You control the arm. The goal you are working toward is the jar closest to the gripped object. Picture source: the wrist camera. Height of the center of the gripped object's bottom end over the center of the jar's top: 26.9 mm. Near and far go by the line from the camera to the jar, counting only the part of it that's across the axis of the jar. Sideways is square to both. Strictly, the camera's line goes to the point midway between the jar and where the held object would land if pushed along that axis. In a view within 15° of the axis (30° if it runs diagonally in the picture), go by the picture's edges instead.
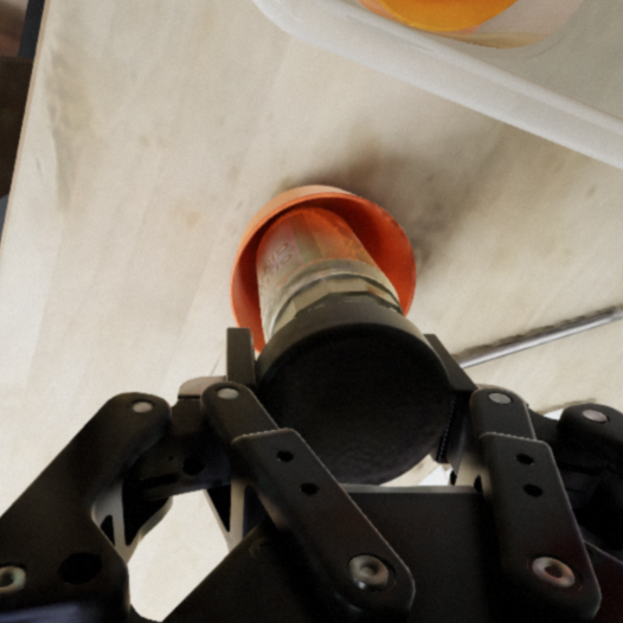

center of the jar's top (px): (345, 355)
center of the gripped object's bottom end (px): (341, 386)
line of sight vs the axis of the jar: 29 deg
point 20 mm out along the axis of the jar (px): (359, 387)
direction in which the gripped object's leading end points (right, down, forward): [-0.03, -0.50, 0.86]
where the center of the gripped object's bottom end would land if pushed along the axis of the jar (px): (325, 343)
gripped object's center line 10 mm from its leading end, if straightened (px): (349, 406)

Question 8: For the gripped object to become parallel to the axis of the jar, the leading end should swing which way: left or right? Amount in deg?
1 deg left

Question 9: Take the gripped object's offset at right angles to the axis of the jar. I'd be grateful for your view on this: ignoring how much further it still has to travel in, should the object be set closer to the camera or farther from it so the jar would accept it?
farther

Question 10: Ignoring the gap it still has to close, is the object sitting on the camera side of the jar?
Yes
